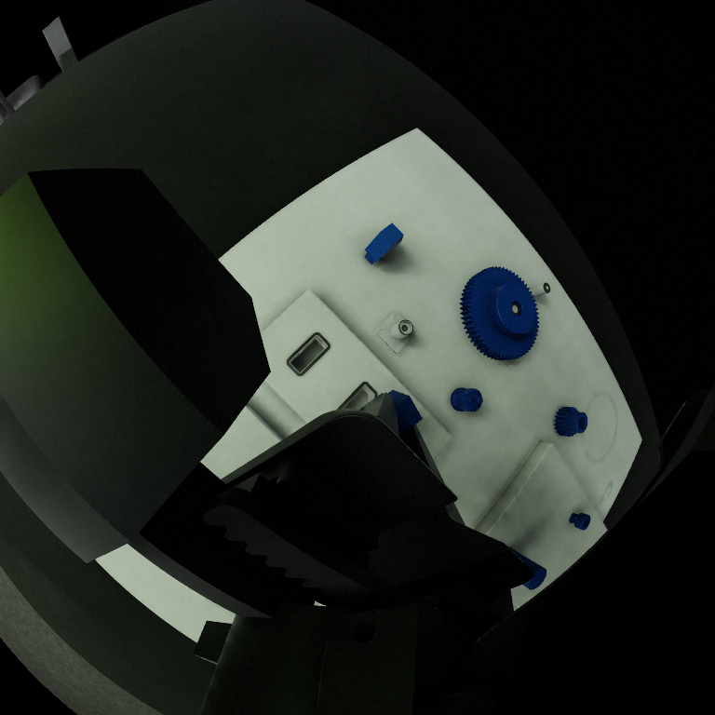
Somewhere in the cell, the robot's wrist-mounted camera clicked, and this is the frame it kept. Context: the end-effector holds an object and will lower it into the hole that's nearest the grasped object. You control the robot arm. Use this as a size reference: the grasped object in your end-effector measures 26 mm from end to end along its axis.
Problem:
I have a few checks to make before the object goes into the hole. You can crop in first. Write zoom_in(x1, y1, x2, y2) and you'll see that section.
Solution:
zoom_in(320, 350, 420, 450)
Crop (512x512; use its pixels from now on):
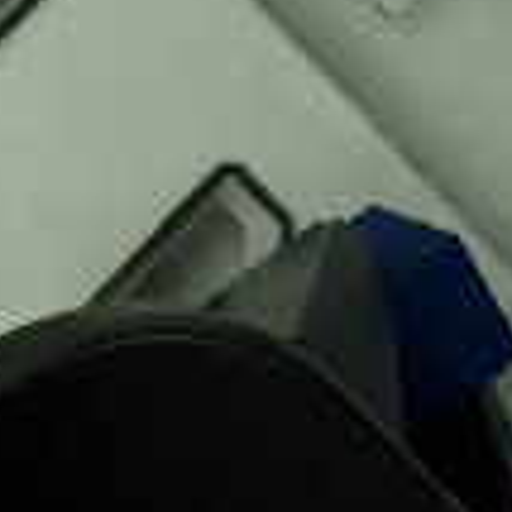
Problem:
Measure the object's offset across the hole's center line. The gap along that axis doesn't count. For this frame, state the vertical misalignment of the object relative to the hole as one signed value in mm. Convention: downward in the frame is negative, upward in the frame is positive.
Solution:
-1.3 mm
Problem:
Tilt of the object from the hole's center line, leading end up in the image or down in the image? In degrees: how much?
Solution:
Hard to tell from this view: somewhere between 20° up and 9° down. A closer look or another angle would help.
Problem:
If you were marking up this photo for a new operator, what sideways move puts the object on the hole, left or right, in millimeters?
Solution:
Left, 2.5 mm
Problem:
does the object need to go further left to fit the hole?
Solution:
yes
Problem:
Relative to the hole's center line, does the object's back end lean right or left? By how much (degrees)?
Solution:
Hard to tell from this view: probably between 10° left and 19° right. A closer look or another angle would help.
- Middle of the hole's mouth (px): (202, 283)
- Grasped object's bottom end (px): (267, 306)
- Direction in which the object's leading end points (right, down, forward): [-0.32, -0.05, 0.95]
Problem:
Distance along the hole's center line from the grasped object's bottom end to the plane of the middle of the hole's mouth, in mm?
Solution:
Hard to tell from nearly end-on: about 0 to 17 mm. A side view would settle it.
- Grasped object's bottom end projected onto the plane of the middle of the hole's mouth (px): (226, 296)
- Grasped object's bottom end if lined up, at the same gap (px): (241, 292)
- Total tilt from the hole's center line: 10°
